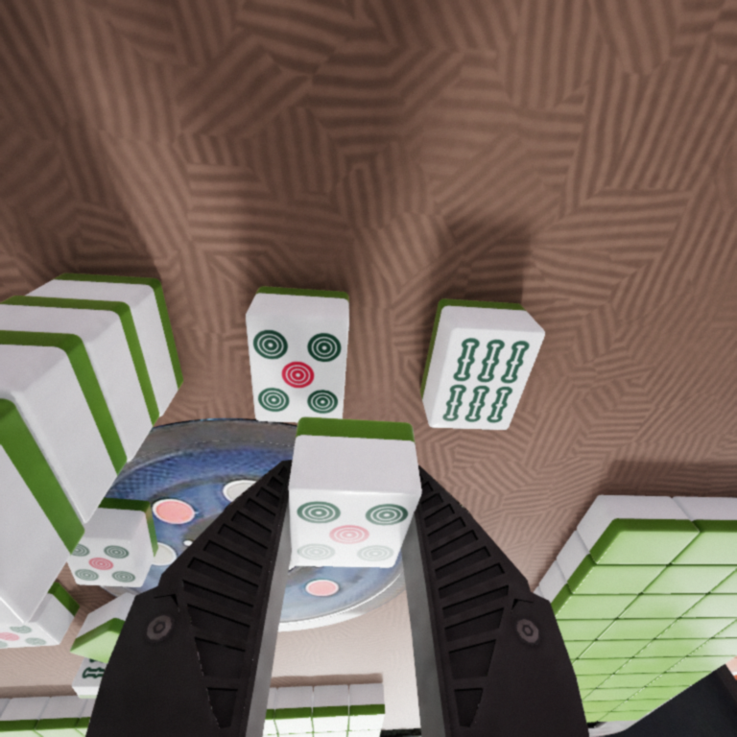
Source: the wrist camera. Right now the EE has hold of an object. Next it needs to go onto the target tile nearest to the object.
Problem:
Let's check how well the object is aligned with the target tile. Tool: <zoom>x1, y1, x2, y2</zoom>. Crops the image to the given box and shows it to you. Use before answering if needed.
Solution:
<zoom>140, 220, 460, 540</zoom>
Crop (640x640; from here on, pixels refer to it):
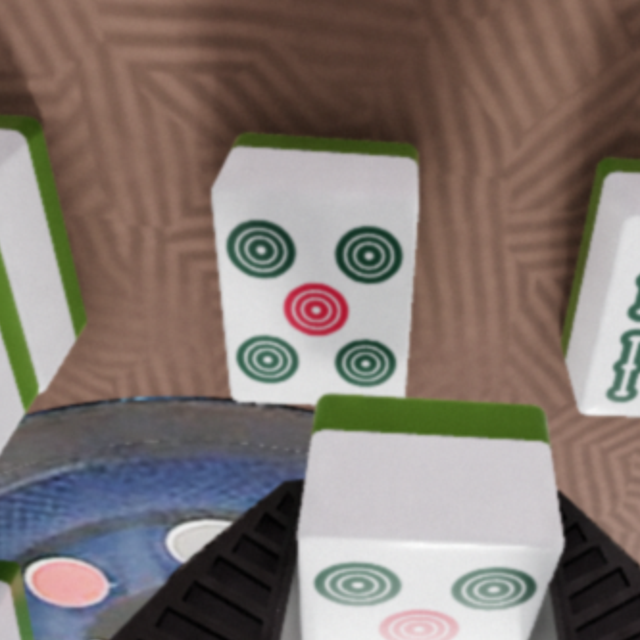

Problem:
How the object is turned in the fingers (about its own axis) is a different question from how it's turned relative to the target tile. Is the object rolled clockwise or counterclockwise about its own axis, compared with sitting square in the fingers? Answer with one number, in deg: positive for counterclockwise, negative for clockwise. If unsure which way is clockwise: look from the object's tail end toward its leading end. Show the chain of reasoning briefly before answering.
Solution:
Across its leading end, its midline runs from x=317, y=484 to x=520, y=493
Square in the fingers, that would run from x=317, y=486 to x=521, y=491
So it's rolled about 2° clockwise
Final answer: -2

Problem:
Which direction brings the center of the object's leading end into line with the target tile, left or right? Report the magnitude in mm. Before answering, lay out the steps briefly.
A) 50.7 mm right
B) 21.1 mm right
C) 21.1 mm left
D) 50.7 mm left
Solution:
Leading end at x=420, y=488, target tile at x=316, y=310
Gap along the axis ≈ 26.4 mm
Pushed straight on, it lands at x=419, y=389
Its miss has a component of 108.1 px right
Scale that way ≈ 5.12 px/mm
Offset = 108.1 / 5.12 = 21.1 mm
Final answer: C

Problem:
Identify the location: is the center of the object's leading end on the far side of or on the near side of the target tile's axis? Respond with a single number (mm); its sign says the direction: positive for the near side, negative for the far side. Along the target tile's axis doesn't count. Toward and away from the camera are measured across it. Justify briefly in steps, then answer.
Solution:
Leading end at x=420, y=488, target tile at x=316, y=310
Gap along the axis ≈ 26.4 mm
Pushed straight on, it lands at x=419, y=389
Its miss has a component of 72.4 px to the far side
Scale that way ≈ 4.0 px/mm
Offset = 72.4 / 4.0 = 18.1 mm
Final answer: -18.1

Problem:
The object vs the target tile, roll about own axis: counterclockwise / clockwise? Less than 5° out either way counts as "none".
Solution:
none

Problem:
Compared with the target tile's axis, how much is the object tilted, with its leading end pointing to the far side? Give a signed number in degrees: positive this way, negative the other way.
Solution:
-7

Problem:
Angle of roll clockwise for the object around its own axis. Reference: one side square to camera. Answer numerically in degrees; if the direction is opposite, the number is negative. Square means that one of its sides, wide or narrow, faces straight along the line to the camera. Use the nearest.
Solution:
4
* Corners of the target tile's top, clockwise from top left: x=207, y=185, x=419, y=197, x=404, y=411, x=229, y=405
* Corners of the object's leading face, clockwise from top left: x=316, y=387, x=547, y=401, x=499, y=565, x=318, y=559
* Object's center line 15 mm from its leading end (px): x=419, y=567
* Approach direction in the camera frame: [-0.05, -0.56, 0.83]
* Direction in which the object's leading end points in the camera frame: [-0.03, -0.66, 0.76]
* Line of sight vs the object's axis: 55°
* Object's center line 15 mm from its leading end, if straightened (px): x=421, y=560
